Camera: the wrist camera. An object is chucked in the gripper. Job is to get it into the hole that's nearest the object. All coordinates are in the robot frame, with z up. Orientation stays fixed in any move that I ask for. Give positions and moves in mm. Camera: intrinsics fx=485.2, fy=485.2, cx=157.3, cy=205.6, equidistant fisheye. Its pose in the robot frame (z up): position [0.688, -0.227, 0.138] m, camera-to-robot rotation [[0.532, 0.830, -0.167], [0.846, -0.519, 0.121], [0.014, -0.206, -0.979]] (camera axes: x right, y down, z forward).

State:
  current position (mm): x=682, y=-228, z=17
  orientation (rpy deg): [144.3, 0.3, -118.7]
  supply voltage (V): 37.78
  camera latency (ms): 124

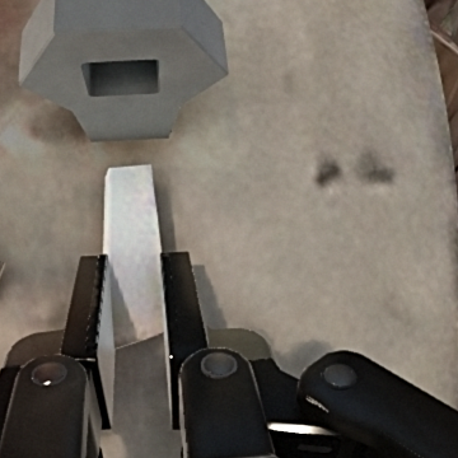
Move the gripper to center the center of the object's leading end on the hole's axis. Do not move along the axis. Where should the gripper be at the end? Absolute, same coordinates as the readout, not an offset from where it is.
x=682, y=-228, z=40
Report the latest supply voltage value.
37.78 V
